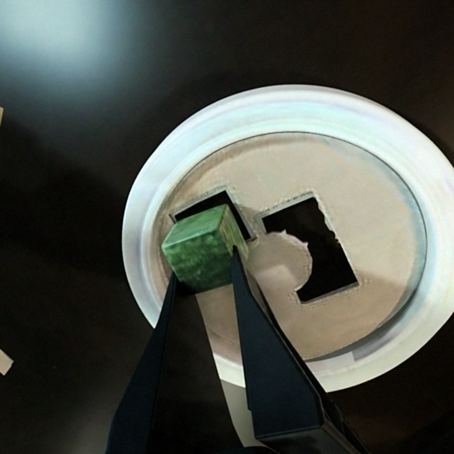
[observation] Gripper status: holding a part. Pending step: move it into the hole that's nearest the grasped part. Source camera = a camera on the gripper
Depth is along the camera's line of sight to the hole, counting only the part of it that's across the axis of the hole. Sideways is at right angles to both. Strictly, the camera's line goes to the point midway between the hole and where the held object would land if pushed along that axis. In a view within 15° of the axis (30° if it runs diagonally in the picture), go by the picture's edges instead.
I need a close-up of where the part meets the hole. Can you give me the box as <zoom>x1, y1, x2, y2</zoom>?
<zoom>120, 140, 300, 320</zoom>
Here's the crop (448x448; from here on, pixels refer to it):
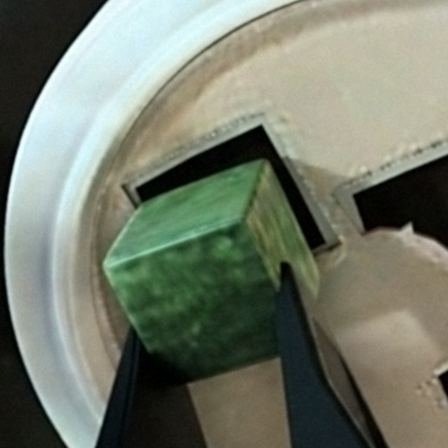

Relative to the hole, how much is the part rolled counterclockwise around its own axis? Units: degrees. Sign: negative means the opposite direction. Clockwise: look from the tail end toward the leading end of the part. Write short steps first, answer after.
Across its leading end, its midline runs from (170, 258) to (295, 215)
Matched to the hole, that would run from (174, 265) to (292, 208)
So it's rolled about 7° clockwise
=> -7

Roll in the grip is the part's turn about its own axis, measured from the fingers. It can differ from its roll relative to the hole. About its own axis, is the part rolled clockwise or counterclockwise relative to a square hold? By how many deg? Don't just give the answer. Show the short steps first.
Across its leading end, its midline runs from (170, 258) to (295, 215)
Square in the fingers, that would run from (171, 260) to (294, 213)
So it's rolled about 2° clockwise
=> Clockwise, 2°

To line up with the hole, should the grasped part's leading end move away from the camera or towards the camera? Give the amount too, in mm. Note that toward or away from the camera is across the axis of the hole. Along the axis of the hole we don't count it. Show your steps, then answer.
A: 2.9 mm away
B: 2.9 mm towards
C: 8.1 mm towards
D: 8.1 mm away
Leading end at (231, 237), hole at (228, 215)
Gap along the axis ≈ 3.4 mm
Pushed straight in, it lands at (234, 230)
Its miss has a component of 11.9 px away from the camera
Scale that way ≈ 4.13 px/mm
Offset = 11.9 / 4.13 = 2.9 mm
=> B

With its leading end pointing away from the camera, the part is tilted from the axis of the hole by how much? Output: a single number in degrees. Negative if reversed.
0
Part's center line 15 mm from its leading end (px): (218, 270)
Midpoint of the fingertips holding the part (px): (227, 304)
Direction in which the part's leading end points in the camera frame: [0.13, -0.41, 0.90]
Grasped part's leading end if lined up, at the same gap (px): (225, 222)
